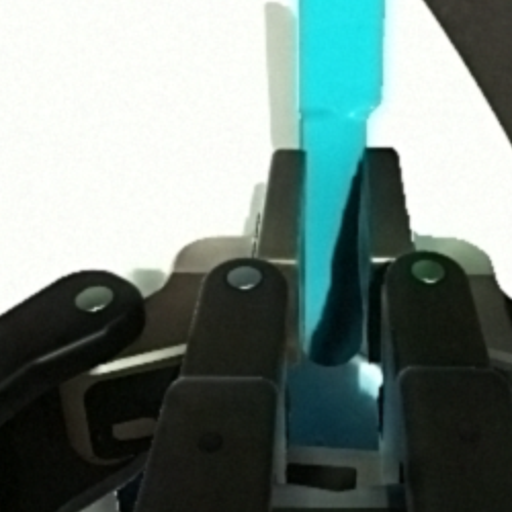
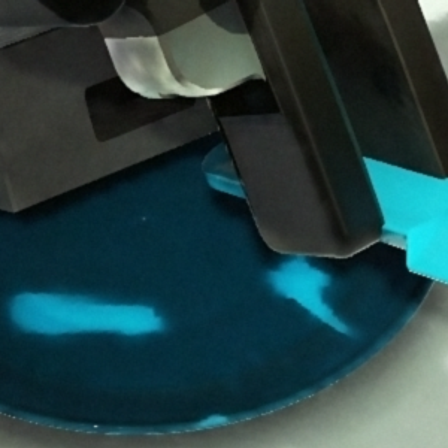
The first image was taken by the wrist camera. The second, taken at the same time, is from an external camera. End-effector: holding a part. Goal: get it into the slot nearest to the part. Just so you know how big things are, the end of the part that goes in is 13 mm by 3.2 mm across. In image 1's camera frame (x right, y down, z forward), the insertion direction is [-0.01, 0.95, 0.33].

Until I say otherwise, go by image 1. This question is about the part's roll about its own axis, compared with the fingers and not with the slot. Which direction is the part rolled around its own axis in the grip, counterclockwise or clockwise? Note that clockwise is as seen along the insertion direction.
Counterclockwise
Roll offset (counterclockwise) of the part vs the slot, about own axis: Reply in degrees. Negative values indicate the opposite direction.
+11
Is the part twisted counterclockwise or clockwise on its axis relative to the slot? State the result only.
Counterclockwise
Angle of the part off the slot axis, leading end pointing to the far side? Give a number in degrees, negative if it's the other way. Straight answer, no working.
-4
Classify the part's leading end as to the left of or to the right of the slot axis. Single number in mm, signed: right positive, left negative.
+4.0
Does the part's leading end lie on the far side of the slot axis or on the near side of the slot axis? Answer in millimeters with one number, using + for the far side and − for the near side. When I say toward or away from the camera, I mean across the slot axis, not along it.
+4.6
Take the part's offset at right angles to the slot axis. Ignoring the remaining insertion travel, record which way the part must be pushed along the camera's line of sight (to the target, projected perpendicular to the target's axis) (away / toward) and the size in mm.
Toward, 4.6 mm
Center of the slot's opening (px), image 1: (312, 481)
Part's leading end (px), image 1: (331, 363)
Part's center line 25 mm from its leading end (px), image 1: (332, 255)
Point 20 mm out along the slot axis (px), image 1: (312, 406)
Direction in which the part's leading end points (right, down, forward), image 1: [-0.01, 0.97, 0.26]
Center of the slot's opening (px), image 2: (140, 97)
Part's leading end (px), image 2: (221, 152)
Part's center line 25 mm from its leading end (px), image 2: (319, 180)
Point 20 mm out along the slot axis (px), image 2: (207, 107)
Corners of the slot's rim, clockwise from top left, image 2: (82, 89), (183, 50), (197, 104), (97, 144)
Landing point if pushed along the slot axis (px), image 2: (130, 135)
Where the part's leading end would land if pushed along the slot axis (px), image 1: (331, 463)
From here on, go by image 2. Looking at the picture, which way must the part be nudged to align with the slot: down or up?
Up
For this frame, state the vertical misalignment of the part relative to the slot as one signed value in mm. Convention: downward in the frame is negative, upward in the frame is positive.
-6.1 mm
